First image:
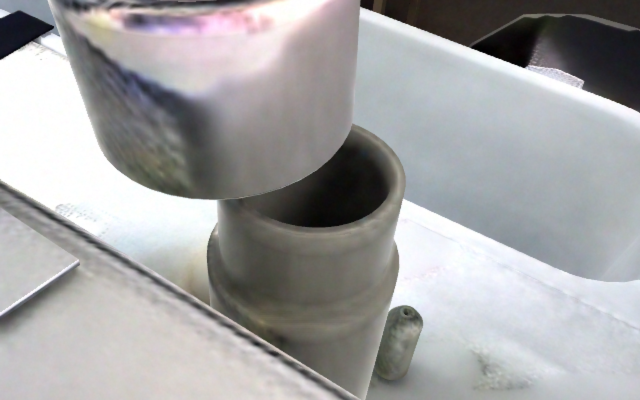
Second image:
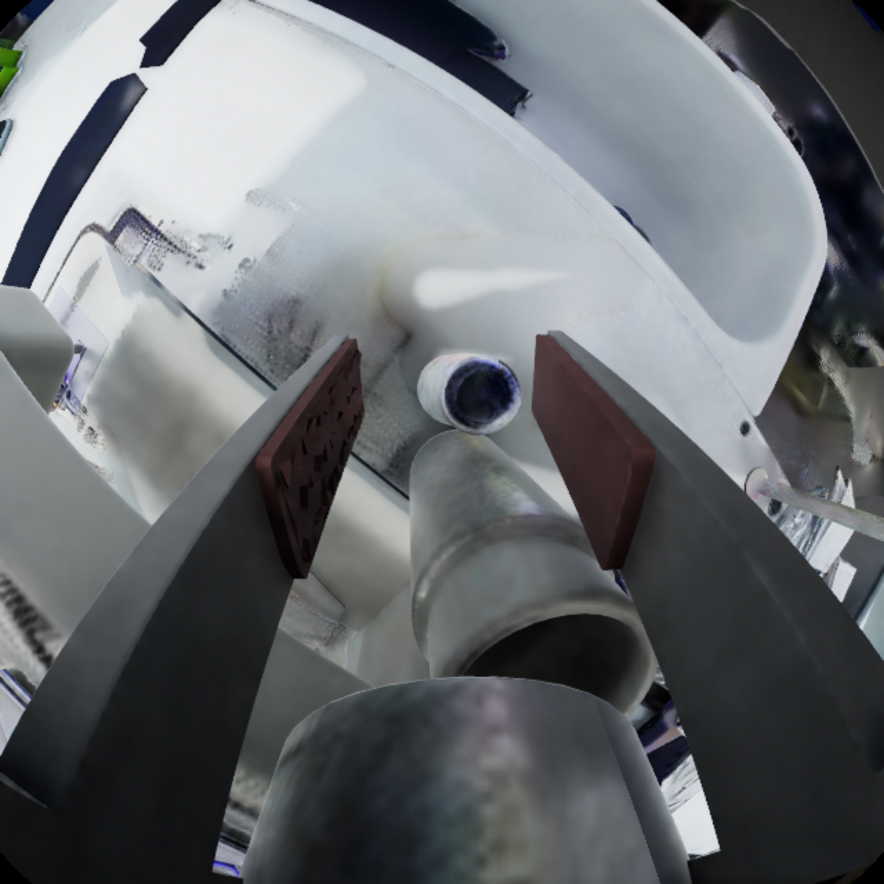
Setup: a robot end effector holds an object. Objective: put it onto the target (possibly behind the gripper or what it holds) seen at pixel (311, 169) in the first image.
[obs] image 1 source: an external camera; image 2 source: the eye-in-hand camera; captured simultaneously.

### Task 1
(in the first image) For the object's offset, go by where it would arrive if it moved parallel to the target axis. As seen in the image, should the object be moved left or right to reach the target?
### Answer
Right
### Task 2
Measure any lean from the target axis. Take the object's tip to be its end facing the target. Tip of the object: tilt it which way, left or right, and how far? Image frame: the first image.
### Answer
4.3° to the left
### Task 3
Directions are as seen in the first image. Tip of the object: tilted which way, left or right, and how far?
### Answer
4.3° to the right
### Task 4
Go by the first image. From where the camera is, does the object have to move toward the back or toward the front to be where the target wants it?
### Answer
back
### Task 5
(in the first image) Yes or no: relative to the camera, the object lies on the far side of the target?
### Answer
No
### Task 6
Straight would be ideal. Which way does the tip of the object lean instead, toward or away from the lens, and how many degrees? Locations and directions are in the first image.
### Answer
Away from the lens, 2.9°
